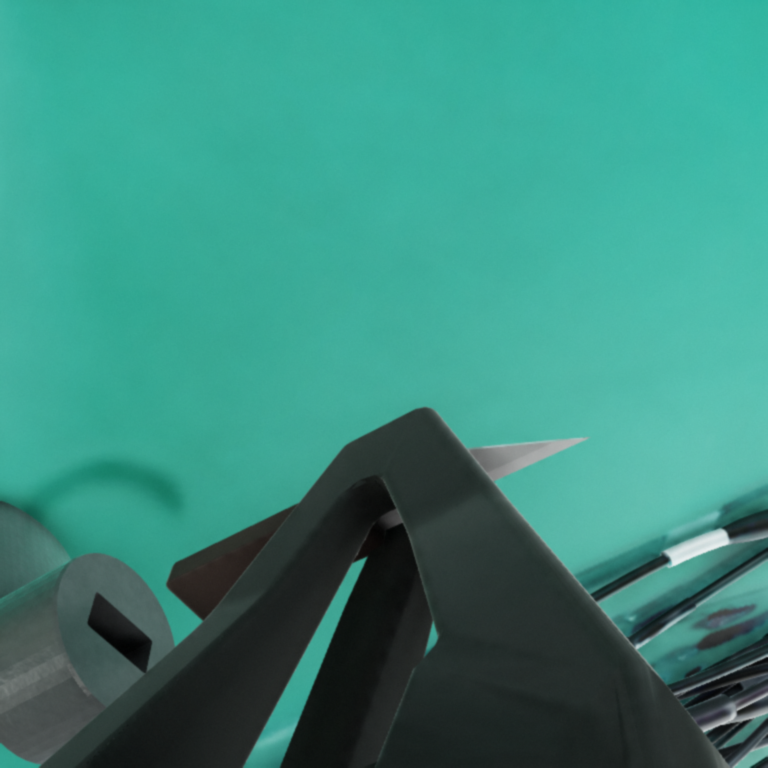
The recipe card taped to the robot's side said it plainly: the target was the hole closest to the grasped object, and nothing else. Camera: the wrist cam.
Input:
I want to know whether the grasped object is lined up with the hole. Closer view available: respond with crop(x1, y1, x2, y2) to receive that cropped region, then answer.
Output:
crop(40, 468, 340, 768)
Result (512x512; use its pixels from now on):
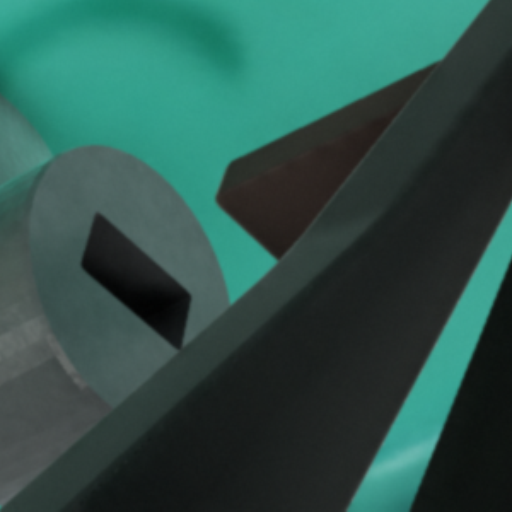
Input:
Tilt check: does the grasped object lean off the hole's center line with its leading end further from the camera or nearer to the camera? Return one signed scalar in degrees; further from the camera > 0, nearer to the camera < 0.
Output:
8
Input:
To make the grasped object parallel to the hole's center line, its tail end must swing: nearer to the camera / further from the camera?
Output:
further
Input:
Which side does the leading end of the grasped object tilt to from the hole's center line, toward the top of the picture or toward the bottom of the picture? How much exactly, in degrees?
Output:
up, 2 degrees
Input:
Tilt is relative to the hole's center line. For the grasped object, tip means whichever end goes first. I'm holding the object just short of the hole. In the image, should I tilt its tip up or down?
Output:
Down
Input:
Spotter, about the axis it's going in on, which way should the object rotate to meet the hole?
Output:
Counterclockwise
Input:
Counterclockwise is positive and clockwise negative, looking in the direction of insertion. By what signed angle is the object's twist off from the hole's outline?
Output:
-2°
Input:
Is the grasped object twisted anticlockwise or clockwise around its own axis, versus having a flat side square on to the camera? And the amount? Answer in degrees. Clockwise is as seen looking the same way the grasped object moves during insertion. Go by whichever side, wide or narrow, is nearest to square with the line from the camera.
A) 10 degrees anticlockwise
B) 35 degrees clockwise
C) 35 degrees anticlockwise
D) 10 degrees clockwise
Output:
C
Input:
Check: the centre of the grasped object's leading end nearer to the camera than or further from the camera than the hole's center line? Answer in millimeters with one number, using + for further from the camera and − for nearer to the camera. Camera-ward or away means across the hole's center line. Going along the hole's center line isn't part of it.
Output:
0
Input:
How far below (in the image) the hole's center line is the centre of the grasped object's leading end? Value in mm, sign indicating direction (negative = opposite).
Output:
0
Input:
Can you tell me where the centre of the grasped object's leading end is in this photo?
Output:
(251, 220)
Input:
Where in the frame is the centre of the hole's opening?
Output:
(138, 281)
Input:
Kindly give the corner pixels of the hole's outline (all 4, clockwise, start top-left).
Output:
(96, 209), (191, 294), (180, 352), (79, 266)
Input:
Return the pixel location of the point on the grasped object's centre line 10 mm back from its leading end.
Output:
(339, 179)
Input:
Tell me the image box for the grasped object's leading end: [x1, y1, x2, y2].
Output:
[205, 167, 294, 273]
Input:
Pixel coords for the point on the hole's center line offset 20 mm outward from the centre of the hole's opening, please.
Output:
(321, 185)
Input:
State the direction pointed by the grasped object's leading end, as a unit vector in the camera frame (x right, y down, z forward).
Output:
[-0.83, 0.43, 0.36]
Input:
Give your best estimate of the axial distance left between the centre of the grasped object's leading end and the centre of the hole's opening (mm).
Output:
13 mm
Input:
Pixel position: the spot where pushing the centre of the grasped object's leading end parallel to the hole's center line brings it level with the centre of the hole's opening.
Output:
(136, 281)
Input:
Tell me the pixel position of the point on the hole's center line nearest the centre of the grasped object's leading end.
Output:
(253, 221)
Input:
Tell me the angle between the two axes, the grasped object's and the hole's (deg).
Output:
9 degrees
